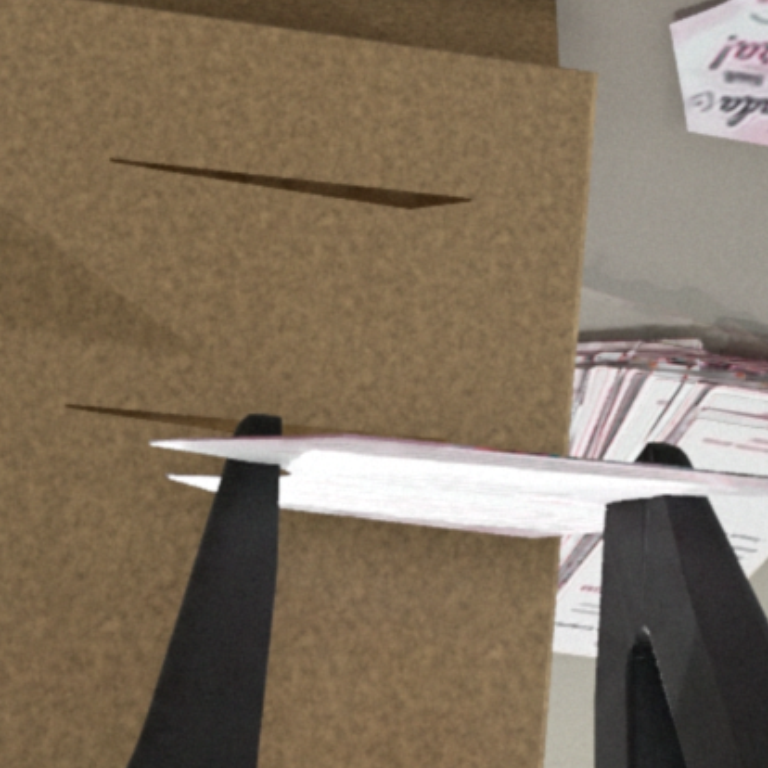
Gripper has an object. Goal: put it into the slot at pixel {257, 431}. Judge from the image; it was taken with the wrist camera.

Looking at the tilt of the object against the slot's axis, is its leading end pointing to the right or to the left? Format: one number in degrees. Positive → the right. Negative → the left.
-1
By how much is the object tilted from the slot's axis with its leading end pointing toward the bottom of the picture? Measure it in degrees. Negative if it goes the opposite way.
1
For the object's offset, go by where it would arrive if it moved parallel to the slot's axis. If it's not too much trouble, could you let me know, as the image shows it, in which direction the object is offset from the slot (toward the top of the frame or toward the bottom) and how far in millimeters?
Toward the bottom of the frame, 10.8 mm
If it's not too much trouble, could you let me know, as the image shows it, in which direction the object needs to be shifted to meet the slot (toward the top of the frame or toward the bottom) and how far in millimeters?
Toward the top of the frame, 10.8 mm
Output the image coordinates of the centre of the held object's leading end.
x=400, y=520
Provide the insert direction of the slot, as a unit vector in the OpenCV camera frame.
[-0.14, 0.30, 0.94]
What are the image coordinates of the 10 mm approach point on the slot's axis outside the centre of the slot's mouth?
x=258, y=424
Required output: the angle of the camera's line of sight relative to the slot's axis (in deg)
4°
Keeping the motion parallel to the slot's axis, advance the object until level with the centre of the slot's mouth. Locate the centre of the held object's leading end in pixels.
x=388, y=523
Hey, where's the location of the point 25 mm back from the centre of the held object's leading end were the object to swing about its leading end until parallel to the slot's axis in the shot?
x=426, y=514
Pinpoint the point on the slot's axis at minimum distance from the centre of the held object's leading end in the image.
x=258, y=421
